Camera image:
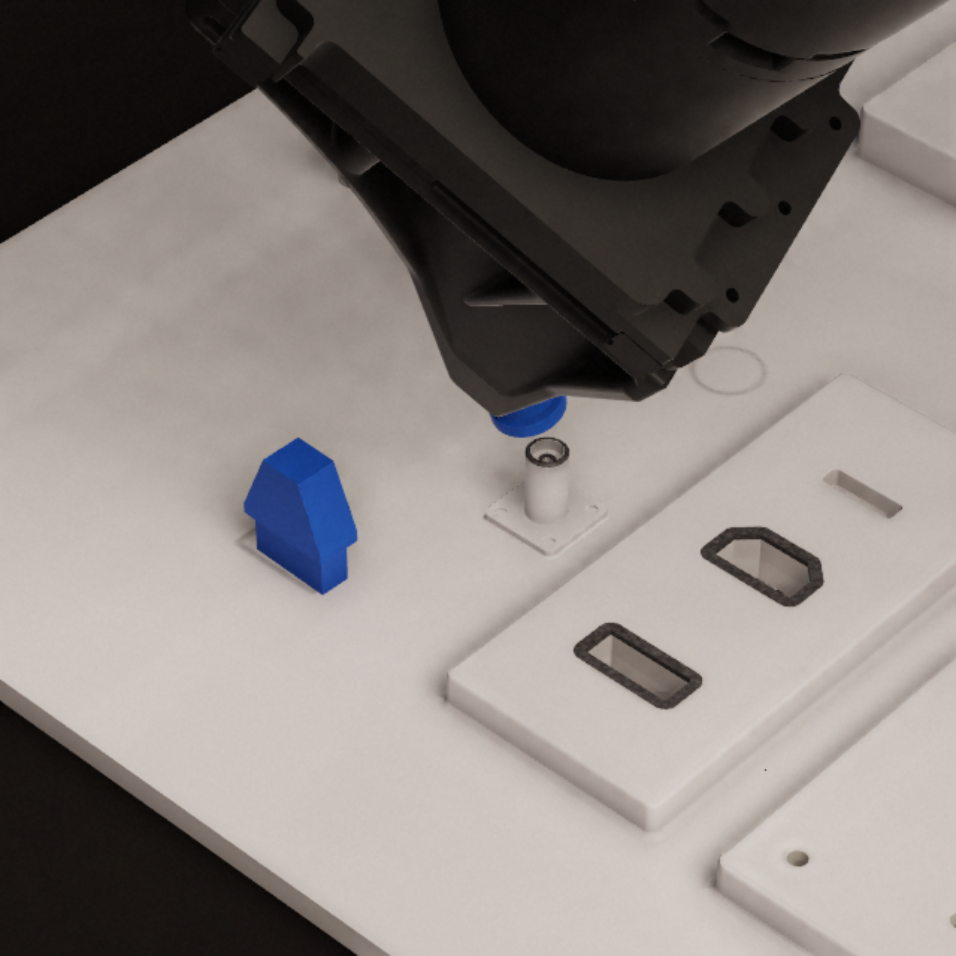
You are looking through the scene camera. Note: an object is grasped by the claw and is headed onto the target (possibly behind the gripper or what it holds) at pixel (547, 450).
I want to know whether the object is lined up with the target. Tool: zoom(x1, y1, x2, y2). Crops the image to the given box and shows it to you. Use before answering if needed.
zoom(440, 350, 610, 520)
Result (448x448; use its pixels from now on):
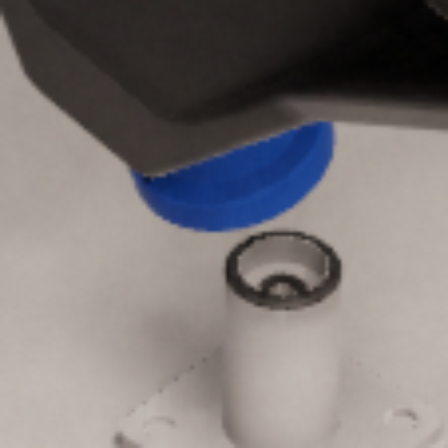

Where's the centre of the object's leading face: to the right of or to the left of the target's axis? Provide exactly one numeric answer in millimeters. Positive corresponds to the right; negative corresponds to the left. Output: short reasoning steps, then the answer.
Leading end at x=235, y=157, target at x=283, y=265
Gap along the axis ≈ 13.5 mm
Pushed straight on, it lands at x=232, y=301
Its miss has a component of 49.9 px to the left
Scale that way ≈ 14.07 px/mm
Offset = 49.9 / 14.07 = 3.5 mm
=> -3.5

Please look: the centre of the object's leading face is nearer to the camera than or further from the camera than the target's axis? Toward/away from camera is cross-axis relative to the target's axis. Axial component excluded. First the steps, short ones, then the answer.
Leading end at x=235, y=157, target at x=283, y=265
Gap along the axis ≈ 13.5 mm
Pushed straight on, it lands at x=232, y=301
Its miss has a component of 36.7 px nearer to the camera
Scale that way ≈ 9.18 px/mm
Offset = 36.7 / 9.18 = 4.0 mm
=> Nearer

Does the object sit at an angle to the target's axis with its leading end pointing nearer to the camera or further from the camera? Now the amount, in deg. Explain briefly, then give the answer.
If it were straight, the object would be seen about 50° from end-on
It's seen about 43° from end-on
Its top leans 50 - 43 = 7° nearer to the camera, so its leading end points further from the camera
=> 7 degrees further

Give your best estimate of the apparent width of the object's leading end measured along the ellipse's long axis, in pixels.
208

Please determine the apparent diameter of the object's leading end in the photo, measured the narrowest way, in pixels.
149
